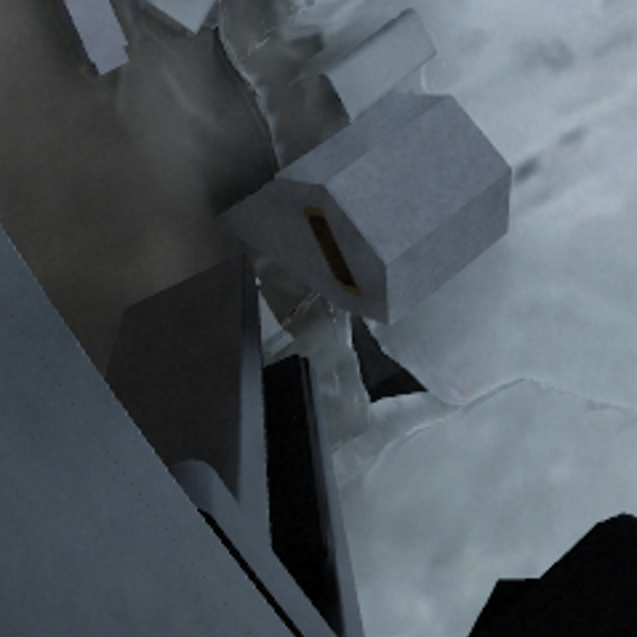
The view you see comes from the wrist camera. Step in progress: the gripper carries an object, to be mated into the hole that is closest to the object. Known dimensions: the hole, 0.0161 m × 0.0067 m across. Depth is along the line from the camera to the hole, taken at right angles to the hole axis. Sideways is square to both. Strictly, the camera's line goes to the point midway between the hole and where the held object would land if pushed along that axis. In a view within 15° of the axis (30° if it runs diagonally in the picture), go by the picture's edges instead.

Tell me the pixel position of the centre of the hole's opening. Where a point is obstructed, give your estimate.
(330, 250)

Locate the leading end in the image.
(269, 305)

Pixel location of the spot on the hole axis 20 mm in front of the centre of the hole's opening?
(247, 309)

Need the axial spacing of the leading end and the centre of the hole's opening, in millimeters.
19

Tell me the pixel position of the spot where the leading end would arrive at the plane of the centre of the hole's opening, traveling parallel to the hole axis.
(349, 248)

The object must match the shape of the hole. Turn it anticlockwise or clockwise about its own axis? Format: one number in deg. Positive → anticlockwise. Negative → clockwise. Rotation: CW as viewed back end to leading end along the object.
-1

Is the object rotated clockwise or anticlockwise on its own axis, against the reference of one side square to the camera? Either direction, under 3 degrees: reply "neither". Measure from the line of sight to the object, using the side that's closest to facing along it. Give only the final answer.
Clockwise

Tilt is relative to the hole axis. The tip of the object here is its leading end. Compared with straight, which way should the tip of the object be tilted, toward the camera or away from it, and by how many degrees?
Away from the camera, 4°

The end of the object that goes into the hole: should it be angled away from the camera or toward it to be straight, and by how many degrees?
Away from the camera, 4°

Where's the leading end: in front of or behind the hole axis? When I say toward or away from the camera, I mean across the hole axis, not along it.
In front

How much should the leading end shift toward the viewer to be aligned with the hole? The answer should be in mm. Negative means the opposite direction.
-8

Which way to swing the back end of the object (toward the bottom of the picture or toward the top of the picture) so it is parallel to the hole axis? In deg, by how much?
2 degrees up

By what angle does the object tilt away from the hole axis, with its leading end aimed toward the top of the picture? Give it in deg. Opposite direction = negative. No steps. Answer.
2

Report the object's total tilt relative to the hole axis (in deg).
5

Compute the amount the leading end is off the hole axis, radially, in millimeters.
8
